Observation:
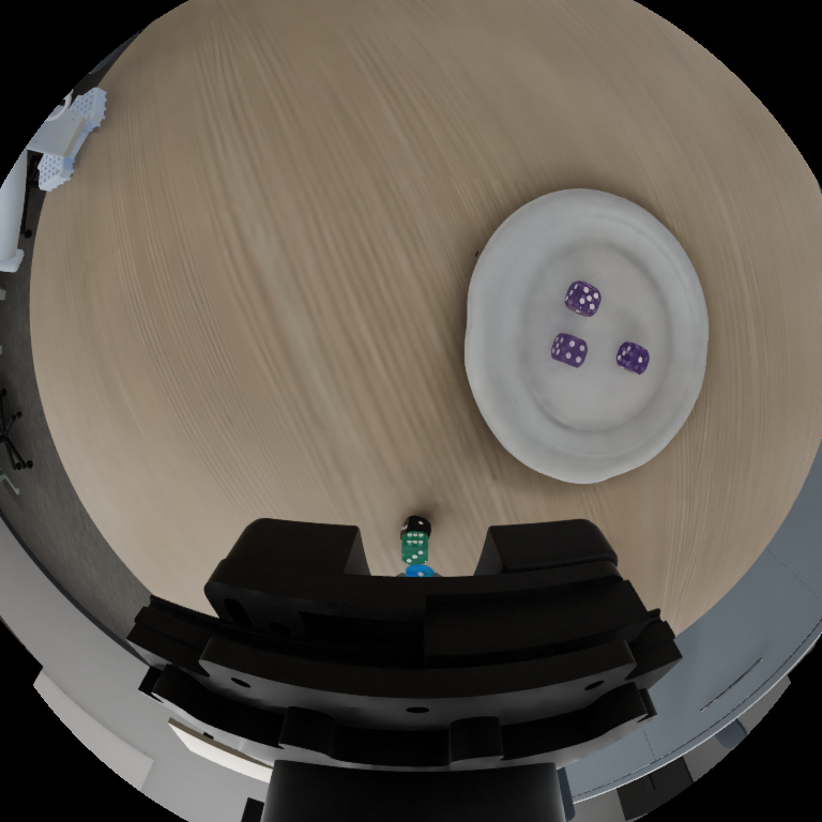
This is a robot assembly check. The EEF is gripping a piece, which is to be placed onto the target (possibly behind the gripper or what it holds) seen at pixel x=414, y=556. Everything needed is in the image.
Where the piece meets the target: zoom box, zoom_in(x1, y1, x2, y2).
zoom_in(360, 520, 470, 630)
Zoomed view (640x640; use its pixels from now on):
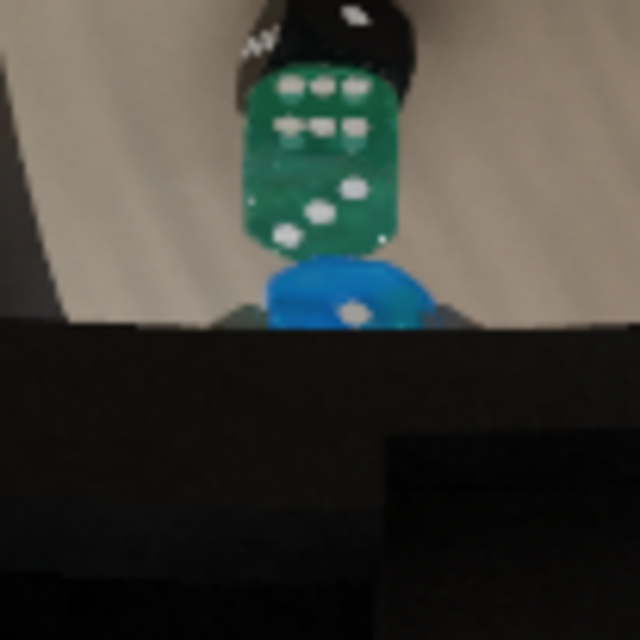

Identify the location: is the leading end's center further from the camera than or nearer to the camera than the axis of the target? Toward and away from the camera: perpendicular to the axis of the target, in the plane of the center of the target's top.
Further

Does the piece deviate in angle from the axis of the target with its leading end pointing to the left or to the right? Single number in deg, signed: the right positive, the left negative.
0

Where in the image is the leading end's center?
(340,302)

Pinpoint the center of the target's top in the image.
(320,212)

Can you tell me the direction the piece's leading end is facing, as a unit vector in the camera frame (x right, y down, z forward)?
[0.02, -0.37, 0.93]

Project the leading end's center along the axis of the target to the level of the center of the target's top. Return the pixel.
(341,233)

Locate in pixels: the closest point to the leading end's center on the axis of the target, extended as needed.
(319,281)
